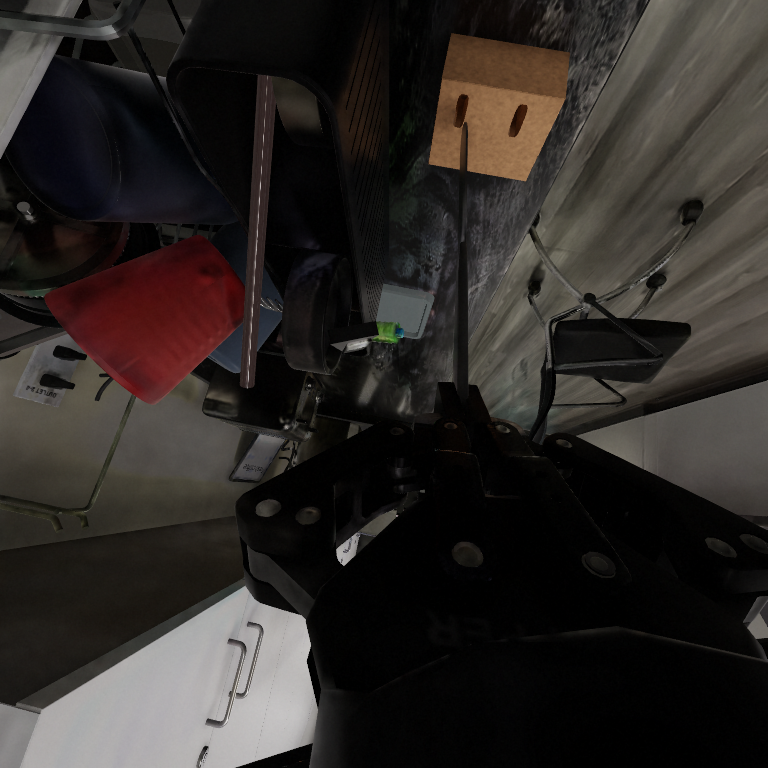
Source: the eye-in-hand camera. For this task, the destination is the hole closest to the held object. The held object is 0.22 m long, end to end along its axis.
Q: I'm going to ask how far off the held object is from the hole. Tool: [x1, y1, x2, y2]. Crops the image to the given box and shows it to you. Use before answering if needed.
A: [400, 90, 570, 260]
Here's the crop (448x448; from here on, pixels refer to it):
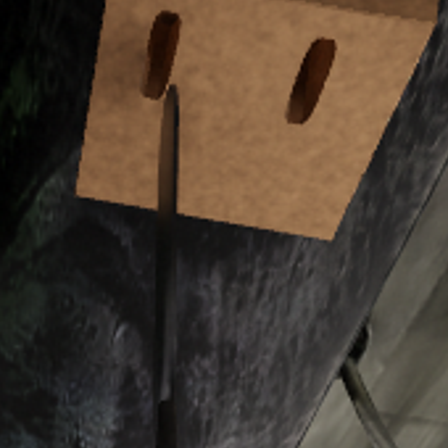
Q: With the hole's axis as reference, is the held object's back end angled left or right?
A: Right
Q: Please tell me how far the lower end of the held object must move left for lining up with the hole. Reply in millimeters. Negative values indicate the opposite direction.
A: 4.0
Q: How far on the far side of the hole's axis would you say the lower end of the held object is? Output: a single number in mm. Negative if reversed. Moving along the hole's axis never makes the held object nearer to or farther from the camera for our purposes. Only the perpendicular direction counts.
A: 1.1
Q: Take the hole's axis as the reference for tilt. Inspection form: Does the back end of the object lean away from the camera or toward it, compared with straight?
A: The back end leans 10° toward the camera.
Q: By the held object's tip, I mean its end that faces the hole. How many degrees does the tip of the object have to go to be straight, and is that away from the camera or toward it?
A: 10°, toward the camera
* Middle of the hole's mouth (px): [159, 57]
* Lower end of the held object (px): [168, 98]
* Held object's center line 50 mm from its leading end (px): [167, 237]
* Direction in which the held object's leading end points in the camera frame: [0.10, -0.90, 0.43]
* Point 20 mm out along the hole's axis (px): [147, 120]
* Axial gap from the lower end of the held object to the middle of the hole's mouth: 11.0 mm
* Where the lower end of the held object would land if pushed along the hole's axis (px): [175, 63]
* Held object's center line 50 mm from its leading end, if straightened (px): [138, 267]
